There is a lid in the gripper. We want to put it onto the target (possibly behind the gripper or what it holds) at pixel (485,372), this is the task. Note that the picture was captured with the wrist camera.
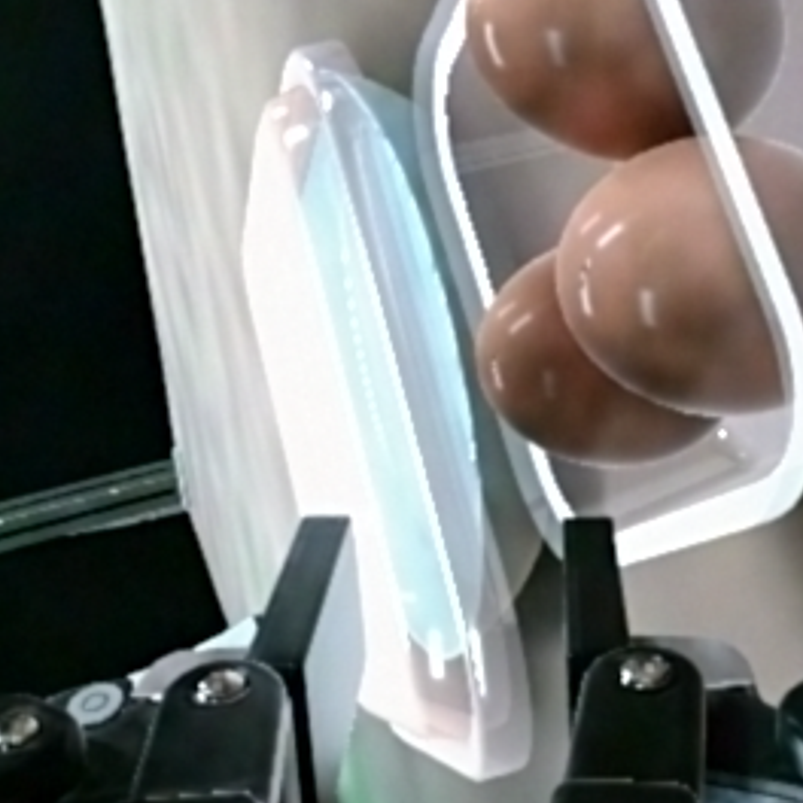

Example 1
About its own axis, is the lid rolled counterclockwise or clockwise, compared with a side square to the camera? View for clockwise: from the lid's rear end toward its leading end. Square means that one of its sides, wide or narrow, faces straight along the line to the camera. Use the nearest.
counterclockwise

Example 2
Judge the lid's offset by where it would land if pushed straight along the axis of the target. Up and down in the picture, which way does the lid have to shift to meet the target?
Up

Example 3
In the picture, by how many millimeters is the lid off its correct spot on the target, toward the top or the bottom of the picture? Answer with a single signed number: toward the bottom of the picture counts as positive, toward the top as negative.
+2.9 mm

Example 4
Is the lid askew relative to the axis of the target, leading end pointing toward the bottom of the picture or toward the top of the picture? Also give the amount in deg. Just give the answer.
0°

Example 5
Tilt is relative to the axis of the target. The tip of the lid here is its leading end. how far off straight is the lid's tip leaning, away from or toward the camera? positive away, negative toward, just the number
-4°

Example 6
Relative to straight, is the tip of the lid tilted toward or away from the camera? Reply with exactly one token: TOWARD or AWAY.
TOWARD

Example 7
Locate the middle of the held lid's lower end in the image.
(383, 417)

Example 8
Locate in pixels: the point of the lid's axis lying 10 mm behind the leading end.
(322, 432)

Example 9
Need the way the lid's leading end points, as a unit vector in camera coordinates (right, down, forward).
[0.93, -0.20, 0.32]

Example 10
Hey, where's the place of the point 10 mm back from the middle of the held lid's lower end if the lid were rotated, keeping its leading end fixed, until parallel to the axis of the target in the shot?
(323, 432)

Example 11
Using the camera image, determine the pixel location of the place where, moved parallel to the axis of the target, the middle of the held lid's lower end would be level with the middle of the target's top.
(484, 391)
